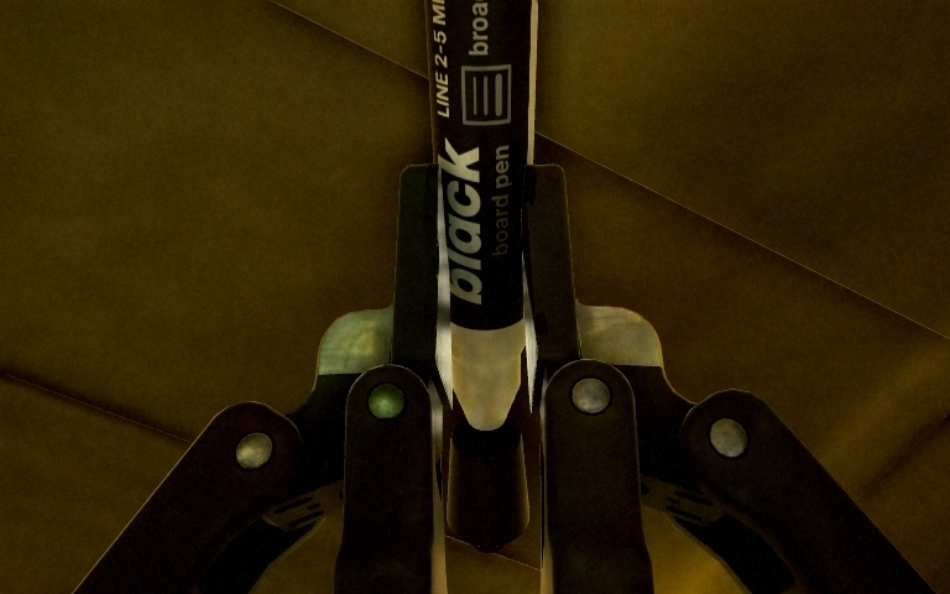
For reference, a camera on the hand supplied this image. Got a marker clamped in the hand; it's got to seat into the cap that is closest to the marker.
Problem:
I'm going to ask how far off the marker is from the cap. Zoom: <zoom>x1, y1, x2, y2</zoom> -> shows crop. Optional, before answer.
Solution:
<zoom>330, 230, 600, 500</zoom>
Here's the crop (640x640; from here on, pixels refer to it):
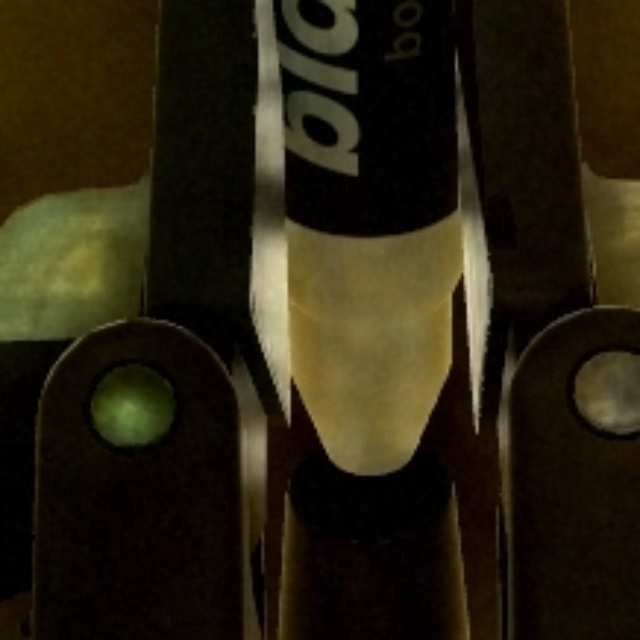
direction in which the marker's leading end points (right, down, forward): [0.02, 0.86, 0.52]
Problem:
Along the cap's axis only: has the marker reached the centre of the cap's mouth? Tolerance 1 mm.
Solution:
no
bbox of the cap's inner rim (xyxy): [289, 440, 451, 544]
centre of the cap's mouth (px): (370, 490)
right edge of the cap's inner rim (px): (451, 488)
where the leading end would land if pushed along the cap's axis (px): (371, 473)
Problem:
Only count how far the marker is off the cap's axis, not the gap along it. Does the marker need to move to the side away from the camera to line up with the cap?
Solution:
No
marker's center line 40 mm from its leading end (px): (365, 59)
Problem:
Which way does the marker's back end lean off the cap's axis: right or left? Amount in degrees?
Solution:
0°
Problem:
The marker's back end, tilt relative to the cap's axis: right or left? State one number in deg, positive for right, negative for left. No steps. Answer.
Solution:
0
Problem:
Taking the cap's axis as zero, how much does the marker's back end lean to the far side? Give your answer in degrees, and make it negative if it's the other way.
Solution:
-1
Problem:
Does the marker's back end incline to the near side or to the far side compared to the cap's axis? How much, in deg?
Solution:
near side, 1°
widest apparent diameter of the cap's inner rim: 161 px
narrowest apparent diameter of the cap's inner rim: 104 px
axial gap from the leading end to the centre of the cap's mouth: 3.1 mm
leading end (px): (370, 446)
